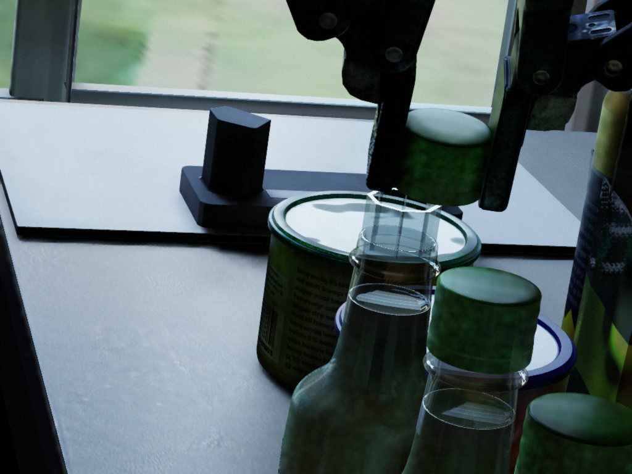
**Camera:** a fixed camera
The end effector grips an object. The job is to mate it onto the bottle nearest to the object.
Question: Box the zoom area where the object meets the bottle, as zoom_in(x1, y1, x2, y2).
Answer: zoom_in(360, 80, 570, 290)
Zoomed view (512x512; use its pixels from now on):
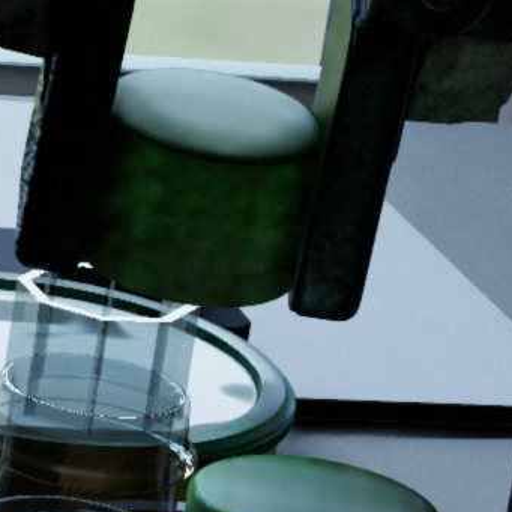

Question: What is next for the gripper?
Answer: Swing the object's upper end 7° away from the camera, pivoting on its leading end. Move the object 8 mm left and 3 mm toward the camera. Then slide it straight on.
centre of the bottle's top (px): [109, 291]
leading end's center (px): [186, 256]
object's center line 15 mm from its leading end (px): [210, 135]
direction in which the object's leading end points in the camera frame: [-0.15, 0.88, 0.45]
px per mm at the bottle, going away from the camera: 2.8
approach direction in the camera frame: [-0.13, 0.93, 0.33]
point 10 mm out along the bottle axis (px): [122, 207]
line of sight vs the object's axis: 66°
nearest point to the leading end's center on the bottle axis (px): [115, 254]
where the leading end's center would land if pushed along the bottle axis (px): [180, 294]
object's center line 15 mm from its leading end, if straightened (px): [206, 129]
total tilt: 7°
